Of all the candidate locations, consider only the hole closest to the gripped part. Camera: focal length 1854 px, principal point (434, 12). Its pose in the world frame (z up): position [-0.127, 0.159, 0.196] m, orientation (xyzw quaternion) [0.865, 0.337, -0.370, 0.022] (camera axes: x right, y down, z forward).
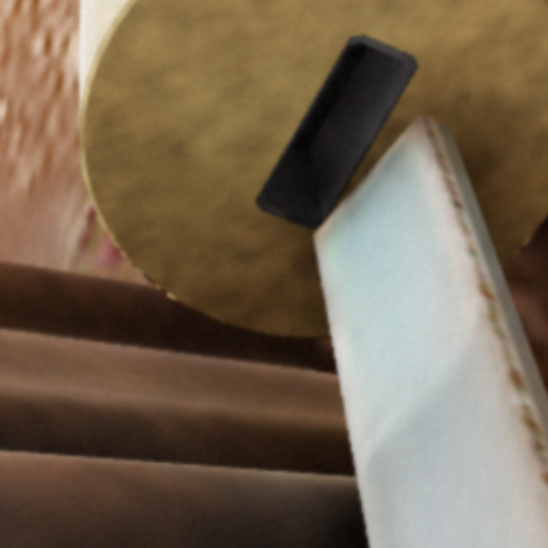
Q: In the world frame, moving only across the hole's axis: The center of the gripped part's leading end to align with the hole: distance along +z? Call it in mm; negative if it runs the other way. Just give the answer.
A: 6
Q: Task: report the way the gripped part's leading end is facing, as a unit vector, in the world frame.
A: [-0.87, -0.06, -0.49]
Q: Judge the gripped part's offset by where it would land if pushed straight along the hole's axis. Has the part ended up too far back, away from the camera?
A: Yes
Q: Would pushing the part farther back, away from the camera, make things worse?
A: Yes
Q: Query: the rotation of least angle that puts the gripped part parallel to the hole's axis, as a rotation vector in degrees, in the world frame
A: [2, 4, -3]
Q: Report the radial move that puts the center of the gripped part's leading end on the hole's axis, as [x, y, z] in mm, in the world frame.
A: [-2.9, 1.3, 5.9]
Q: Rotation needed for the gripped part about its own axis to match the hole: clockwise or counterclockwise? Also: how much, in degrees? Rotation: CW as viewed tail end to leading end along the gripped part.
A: counterclockwise, 12°
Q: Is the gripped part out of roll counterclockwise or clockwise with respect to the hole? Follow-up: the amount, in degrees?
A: clockwise, 12°
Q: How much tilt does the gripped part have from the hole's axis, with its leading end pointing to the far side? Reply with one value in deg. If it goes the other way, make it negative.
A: 5
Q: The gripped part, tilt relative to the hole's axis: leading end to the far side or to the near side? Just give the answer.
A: far side
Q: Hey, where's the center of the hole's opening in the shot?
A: (336, 134)
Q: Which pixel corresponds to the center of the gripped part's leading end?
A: (382, 187)
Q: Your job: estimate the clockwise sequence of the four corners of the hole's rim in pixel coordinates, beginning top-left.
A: (352, 39), (415, 65), (320, 224), (258, 201)
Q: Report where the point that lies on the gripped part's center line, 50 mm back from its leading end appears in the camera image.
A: (452, 448)
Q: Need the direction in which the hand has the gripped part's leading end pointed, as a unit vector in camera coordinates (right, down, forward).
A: [-0.15, -0.37, 0.92]
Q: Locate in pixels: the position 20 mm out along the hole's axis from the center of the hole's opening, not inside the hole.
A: (358, 232)
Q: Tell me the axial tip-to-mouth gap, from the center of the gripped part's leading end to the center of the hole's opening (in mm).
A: 4 mm
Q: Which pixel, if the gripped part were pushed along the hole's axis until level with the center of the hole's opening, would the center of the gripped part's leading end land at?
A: (377, 167)
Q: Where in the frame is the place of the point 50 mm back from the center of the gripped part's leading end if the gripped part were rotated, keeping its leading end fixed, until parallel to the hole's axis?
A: (460, 487)
